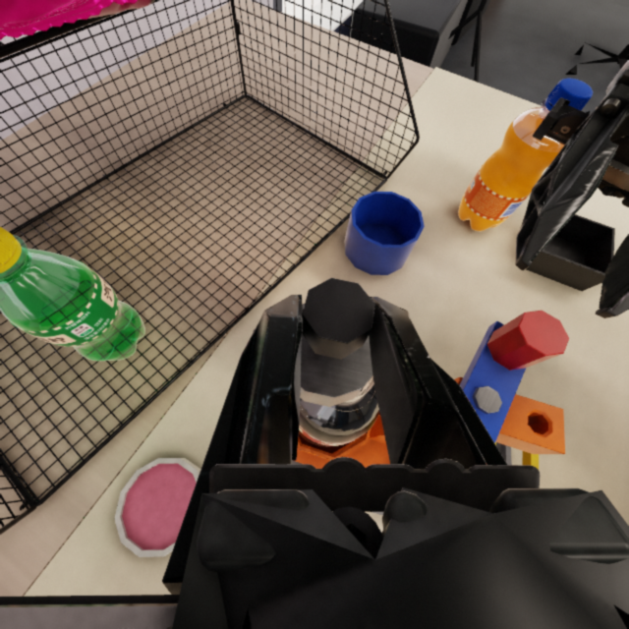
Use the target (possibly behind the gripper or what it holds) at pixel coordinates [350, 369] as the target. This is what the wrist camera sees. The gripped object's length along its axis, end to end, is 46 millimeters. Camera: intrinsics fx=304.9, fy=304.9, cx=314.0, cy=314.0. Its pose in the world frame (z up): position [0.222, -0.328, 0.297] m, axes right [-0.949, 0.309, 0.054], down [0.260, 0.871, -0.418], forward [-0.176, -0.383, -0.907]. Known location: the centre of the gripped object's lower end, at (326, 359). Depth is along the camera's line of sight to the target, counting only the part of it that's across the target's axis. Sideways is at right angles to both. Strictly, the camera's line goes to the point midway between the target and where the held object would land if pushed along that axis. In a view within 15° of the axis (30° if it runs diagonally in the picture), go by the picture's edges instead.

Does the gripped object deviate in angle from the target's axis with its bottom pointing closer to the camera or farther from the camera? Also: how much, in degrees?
Closer, 1 degree
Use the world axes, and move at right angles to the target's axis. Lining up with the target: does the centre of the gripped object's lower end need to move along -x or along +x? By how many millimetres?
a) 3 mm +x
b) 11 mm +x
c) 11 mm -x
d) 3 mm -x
c
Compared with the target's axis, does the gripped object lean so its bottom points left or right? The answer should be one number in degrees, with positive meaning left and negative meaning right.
-1
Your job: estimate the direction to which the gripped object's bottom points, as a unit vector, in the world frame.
[0.00, 0.03, -1.00]
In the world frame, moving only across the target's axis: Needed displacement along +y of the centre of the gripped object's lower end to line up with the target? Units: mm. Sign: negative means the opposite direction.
5
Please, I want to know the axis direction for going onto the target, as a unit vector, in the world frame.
[0.00, 0.00, -1.00]
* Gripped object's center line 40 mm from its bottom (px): (336, 317)
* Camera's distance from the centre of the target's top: 14.2 cm
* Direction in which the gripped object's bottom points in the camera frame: [-0.05, 0.44, 0.89]
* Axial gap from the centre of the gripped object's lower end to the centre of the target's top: 12 mm
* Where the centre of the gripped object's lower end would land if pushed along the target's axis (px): (323, 366)
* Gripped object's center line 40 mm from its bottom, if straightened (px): (337, 321)
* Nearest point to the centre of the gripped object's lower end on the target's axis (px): (354, 362)
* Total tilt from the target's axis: 2 degrees
